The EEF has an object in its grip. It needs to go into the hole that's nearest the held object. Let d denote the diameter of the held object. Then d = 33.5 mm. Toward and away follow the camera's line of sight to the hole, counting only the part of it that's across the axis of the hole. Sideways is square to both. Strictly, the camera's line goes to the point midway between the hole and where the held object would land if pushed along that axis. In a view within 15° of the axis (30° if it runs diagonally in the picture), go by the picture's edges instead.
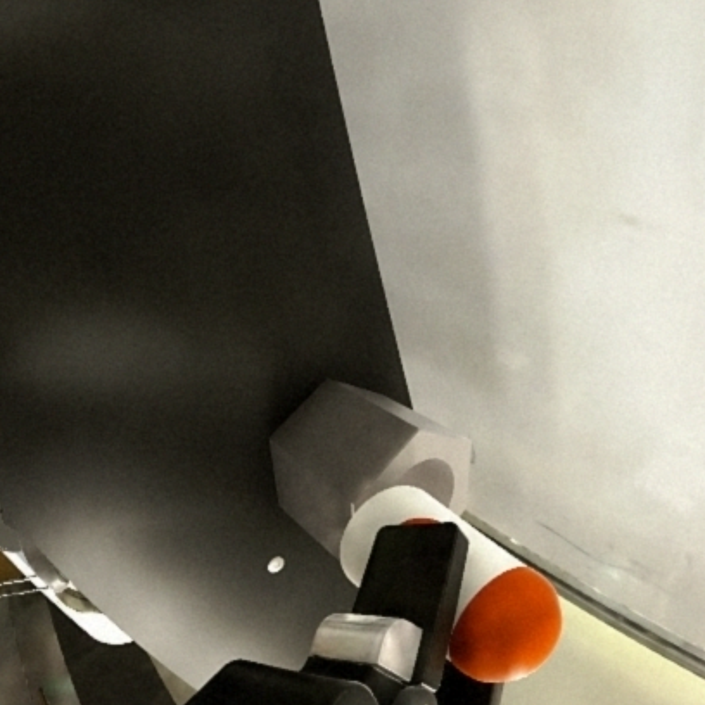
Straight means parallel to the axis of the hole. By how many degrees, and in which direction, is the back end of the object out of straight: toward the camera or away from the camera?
11°, toward the camera
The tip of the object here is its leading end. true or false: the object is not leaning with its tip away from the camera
false
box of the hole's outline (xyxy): [376, 458, 454, 553]
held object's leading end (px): (389, 537)
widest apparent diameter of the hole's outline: 107 px
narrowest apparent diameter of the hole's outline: 59 px
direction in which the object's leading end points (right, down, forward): [-0.61, -0.20, 0.77]
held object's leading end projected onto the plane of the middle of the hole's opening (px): (372, 524)
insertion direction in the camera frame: [-0.71, -0.29, 0.64]
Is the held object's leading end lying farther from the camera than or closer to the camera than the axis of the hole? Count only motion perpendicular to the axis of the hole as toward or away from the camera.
closer
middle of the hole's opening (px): (417, 507)
